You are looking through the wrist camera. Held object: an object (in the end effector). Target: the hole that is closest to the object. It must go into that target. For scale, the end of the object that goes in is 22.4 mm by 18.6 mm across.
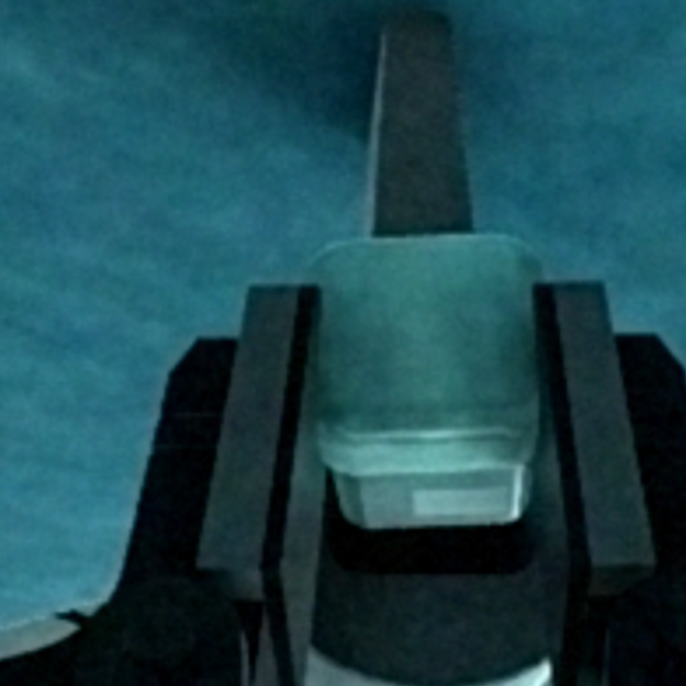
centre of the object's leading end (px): (433, 456)
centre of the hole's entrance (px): (432, 488)
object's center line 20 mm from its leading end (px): (428, 381)
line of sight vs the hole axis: 23°
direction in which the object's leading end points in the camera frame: [0.03, 0.50, 0.87]
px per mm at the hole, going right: 8.1
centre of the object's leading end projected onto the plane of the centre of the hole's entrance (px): (429, 470)
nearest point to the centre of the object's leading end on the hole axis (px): (436, 475)

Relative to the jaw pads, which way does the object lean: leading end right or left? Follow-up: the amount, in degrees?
right, 1°

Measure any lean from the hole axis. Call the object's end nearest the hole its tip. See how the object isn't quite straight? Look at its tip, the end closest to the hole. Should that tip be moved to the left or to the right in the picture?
Left

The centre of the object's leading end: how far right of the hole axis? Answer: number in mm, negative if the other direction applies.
-1.1

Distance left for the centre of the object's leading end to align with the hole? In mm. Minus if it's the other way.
-1.1

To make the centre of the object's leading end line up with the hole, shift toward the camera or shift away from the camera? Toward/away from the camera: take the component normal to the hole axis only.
toward
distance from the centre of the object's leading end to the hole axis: 2.5 mm
